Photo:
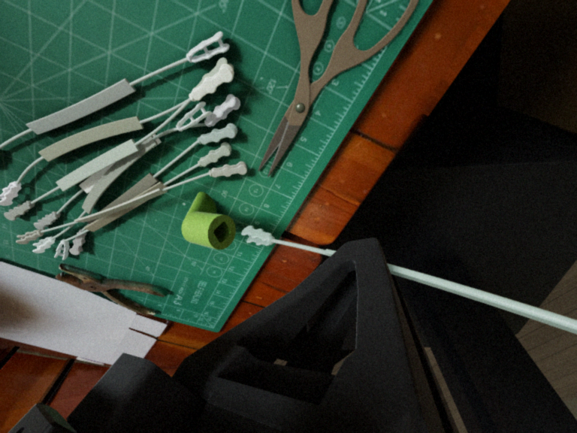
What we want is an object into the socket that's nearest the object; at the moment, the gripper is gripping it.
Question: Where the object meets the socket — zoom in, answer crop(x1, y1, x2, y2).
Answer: crop(200, 180, 310, 290)
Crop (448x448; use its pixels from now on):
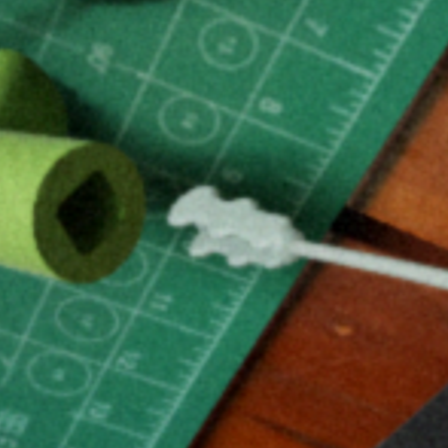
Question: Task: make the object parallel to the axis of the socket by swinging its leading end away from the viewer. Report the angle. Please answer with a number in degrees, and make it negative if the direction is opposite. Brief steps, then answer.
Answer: Leading end at (191, 218)
50 mm back along its center line: (367, 276)
If it were straight, that would be at (413, 257)
The difference has a component of 35.7 px toward the viewer
At about 3.72 px/mm, that's 35.7 / 3.72 = 9.6 mm
Its back end leans asin(9.6 / 50) = 11° that way, so its leading end points away from the viewer
Final answer: -11
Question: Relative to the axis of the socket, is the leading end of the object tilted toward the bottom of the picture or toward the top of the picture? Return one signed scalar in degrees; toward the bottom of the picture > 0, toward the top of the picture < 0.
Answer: -5
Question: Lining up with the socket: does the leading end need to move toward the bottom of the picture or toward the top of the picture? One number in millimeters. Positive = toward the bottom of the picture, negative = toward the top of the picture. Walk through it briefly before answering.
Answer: Leading end at (191, 218), socket at (91, 213)
Gap along the axis ≈ 27.6 mm
Pushed straight in, it lands at (95, 201)
Its miss has a component of 12.7 px toward the top of the picture
Scale that way ≈ 5.02 px/mm
Offset = 12.7 / 5.02 = 2.5 mm
Final answer: +2.5
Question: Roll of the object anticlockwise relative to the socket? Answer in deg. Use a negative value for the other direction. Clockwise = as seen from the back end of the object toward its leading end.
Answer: +1
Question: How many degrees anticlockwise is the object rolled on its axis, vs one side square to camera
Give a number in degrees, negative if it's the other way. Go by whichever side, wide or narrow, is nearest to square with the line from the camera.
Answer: -34
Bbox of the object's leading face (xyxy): [164, 187, 214, 247]
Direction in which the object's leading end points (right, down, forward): [-0.65, -0.13, 0.75]
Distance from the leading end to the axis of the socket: 2.5 mm
